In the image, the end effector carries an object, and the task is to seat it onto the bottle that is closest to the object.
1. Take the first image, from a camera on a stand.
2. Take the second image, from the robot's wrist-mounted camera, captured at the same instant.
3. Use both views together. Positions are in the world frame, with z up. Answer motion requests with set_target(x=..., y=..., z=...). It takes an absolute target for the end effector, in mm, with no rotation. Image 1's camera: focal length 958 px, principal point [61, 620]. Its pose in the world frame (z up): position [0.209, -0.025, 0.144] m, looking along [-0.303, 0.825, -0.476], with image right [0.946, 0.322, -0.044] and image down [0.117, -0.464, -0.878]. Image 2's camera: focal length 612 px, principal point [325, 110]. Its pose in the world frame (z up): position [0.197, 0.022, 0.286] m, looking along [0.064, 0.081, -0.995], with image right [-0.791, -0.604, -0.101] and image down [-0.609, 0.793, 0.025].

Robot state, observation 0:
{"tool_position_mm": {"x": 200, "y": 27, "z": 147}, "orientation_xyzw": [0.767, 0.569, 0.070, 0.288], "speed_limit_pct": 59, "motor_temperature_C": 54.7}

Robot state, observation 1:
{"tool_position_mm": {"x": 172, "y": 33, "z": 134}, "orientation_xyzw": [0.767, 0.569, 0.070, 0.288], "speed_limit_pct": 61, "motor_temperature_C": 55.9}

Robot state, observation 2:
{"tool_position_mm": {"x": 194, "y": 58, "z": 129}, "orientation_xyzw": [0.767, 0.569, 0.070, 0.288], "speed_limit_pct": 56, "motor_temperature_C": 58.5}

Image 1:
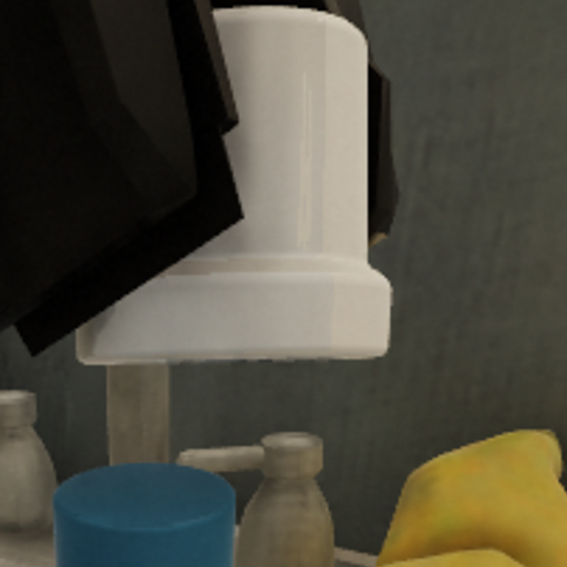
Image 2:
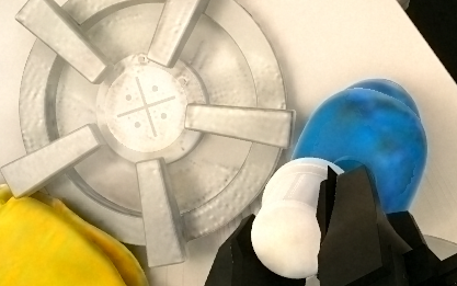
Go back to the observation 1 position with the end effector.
set_target(x=172, y=33, z=134)
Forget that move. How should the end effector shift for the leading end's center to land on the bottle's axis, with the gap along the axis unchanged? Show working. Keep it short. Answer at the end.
Now at {"x": 194, "y": 58, "z": 129}
Move by {"x": -5, "y": -8, "z": 0}
x: 194 - 5 = 189
y: 58 - 8 = 50
z: 129 + 0 = 129
Answer: set_target(x=189, y=50, z=129)
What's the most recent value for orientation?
[0.767, 0.569, 0.070, 0.288]
